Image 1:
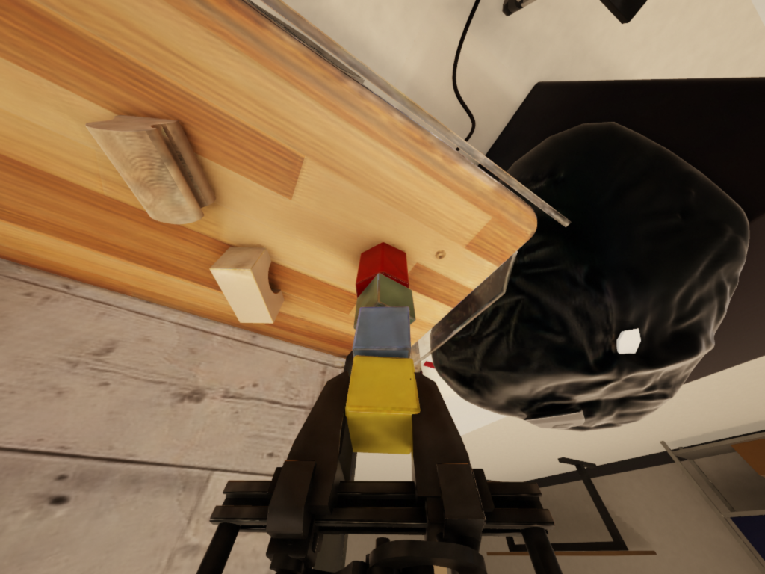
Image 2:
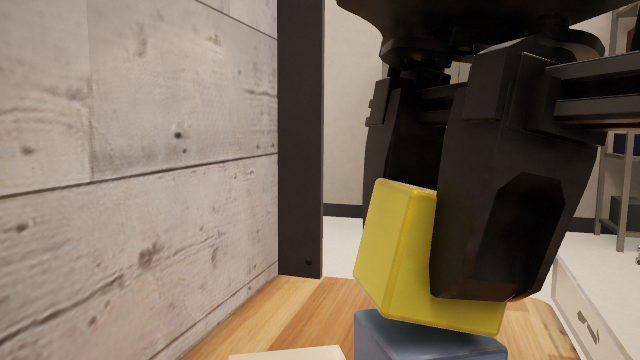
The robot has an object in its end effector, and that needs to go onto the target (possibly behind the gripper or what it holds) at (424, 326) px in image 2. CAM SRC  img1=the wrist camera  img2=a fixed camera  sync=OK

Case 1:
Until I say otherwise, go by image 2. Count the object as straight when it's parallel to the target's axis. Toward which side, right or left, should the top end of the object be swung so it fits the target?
left
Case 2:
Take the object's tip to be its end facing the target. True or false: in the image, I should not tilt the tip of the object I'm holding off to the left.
True
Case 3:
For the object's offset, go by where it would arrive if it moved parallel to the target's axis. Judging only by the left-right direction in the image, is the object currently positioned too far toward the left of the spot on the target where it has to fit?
Yes
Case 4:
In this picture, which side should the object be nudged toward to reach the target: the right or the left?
It should be nudged toward the right.
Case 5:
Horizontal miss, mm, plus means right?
-2 mm
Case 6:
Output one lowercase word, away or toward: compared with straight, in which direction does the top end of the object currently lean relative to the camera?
away
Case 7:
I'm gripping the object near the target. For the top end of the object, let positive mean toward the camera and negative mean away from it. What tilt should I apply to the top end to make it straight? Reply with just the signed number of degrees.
6
